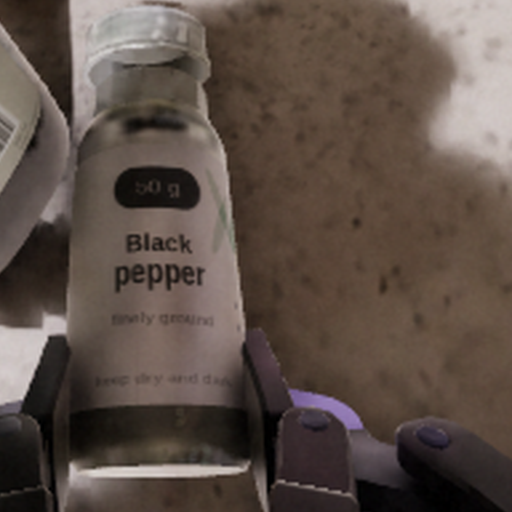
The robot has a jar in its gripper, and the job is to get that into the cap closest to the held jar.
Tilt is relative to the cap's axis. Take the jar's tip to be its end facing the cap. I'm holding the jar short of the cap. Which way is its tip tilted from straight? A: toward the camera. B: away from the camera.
B
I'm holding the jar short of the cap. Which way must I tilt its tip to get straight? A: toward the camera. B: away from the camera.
A
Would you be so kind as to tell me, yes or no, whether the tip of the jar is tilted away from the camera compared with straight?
Yes
